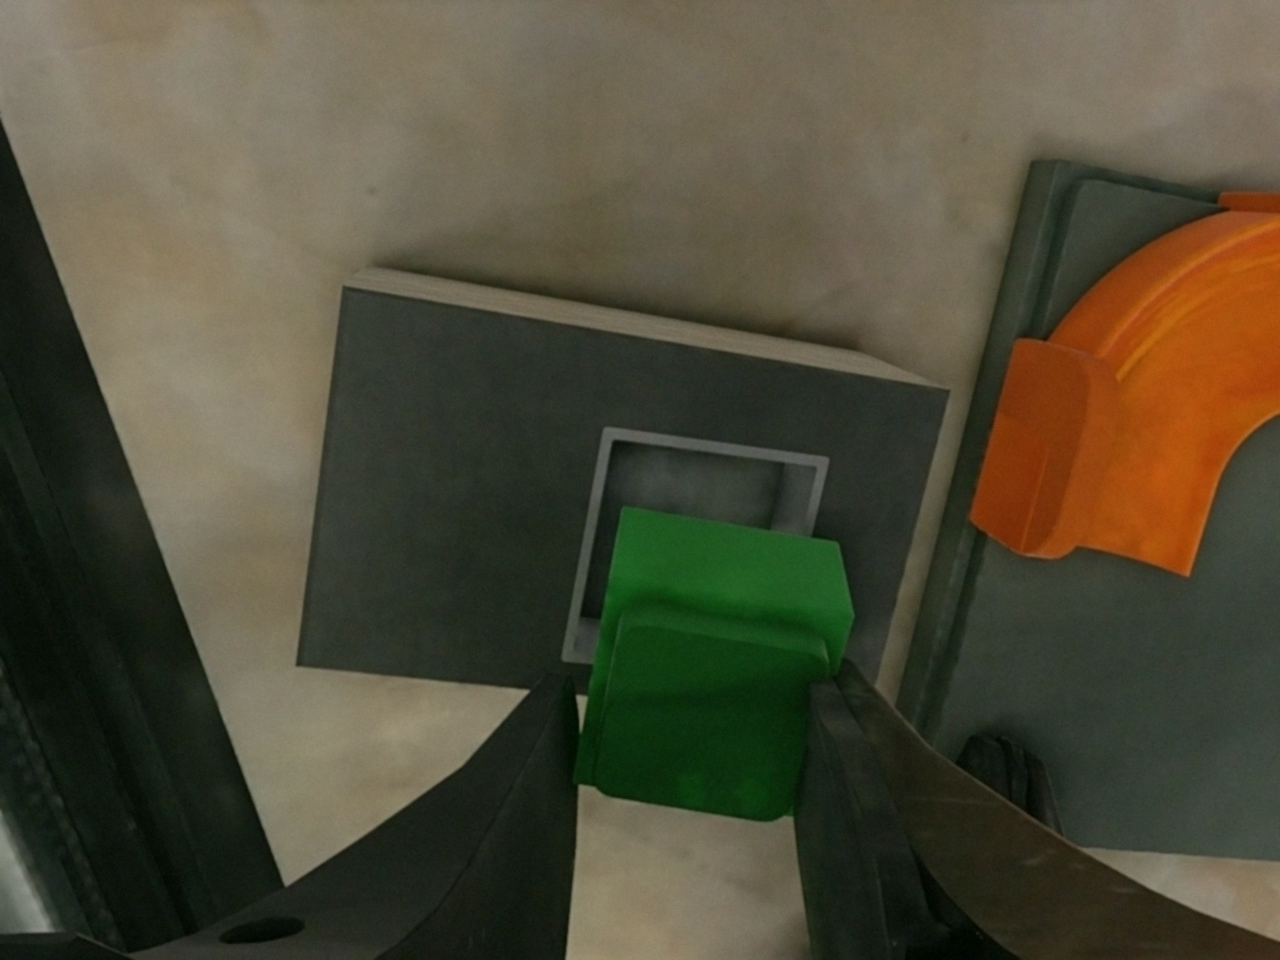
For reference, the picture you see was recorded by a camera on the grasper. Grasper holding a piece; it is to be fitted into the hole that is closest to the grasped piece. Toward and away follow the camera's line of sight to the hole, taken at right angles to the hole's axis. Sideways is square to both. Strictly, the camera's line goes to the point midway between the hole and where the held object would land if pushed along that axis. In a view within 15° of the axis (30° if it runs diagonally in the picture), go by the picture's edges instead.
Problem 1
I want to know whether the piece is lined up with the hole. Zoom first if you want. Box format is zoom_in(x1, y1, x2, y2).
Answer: zoom_in(390, 260, 990, 860)
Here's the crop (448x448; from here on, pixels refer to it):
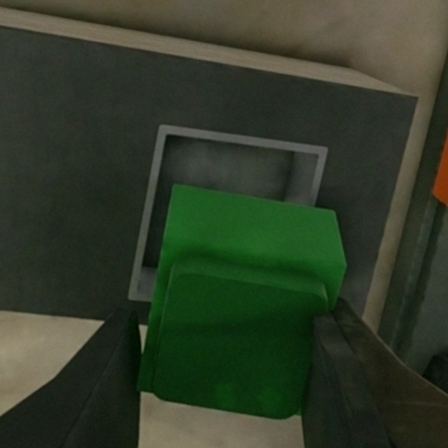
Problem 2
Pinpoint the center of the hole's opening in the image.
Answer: x=227, y=223
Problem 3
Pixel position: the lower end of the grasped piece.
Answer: x=237, y=268
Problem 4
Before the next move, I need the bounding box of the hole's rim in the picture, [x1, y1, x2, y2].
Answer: [136, 131, 319, 309]
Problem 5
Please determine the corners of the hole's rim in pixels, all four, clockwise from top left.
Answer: x=166, y=131, x=319, y=154, x=283, y=309, x=136, y=292
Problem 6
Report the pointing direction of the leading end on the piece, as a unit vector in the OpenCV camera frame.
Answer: [0.04, -0.42, 0.91]
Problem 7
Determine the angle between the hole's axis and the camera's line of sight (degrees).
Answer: 22°
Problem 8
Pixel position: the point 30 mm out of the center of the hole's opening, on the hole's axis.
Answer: x=265, y=284
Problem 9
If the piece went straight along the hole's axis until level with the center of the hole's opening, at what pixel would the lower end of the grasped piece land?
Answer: x=228, y=253
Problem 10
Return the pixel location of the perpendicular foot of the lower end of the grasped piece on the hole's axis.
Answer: x=236, y=238
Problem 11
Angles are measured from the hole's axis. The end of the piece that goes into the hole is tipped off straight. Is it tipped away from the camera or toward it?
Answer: toward
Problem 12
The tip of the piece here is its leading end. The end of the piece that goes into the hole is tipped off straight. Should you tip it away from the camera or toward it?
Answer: away
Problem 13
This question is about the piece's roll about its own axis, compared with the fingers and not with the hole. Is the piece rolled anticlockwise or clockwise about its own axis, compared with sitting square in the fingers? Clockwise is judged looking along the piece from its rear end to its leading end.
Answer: Clockwise
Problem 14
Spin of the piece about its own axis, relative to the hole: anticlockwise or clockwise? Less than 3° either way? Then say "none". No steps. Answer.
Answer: none
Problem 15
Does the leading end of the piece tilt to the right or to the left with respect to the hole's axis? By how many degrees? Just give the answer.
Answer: Right, 15°
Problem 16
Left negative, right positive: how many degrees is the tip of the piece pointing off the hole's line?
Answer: 15°
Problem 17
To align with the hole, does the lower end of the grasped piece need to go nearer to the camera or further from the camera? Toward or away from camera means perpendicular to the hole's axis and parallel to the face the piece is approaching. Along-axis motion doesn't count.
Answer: Nearer
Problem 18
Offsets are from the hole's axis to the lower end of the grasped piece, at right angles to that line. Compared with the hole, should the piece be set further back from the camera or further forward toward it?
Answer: Further forward
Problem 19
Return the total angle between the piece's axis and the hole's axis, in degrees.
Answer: 15°
